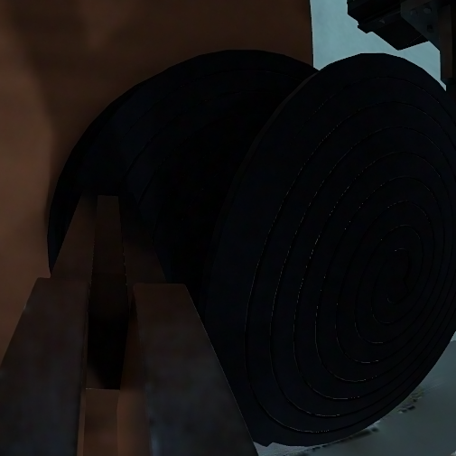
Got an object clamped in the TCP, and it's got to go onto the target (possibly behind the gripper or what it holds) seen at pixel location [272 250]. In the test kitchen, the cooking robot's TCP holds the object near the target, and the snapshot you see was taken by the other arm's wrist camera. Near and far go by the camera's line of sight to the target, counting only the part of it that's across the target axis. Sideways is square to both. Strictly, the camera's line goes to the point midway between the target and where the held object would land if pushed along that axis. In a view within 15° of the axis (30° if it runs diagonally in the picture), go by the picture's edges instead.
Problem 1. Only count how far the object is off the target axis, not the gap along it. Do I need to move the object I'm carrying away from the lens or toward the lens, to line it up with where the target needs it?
I need to move it toward the lens.

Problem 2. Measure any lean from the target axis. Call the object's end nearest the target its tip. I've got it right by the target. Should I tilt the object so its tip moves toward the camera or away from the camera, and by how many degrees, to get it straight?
Tip away from the camera, 2°

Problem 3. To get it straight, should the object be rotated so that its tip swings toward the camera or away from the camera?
Away from the camera

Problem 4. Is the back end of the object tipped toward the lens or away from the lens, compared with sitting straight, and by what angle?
Away from the lens, 2°
